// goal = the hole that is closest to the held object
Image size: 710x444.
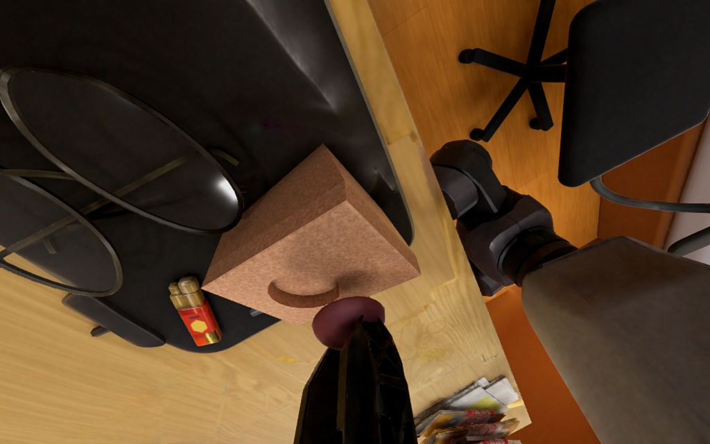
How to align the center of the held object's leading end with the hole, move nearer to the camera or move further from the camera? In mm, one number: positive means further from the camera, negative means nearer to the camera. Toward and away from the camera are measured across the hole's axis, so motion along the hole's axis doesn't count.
9.6
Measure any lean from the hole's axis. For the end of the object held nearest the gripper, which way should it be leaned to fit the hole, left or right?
left
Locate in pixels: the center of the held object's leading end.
(348,315)
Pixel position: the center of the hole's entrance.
(305,291)
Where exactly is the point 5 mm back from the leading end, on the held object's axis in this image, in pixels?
(350,324)
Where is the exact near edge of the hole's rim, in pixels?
(302,271)
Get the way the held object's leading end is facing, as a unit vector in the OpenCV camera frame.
[-0.20, -0.65, 0.73]
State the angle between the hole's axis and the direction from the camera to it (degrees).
61
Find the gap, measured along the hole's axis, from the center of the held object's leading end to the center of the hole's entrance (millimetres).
20.0
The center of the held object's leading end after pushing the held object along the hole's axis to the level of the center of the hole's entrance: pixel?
(346,282)
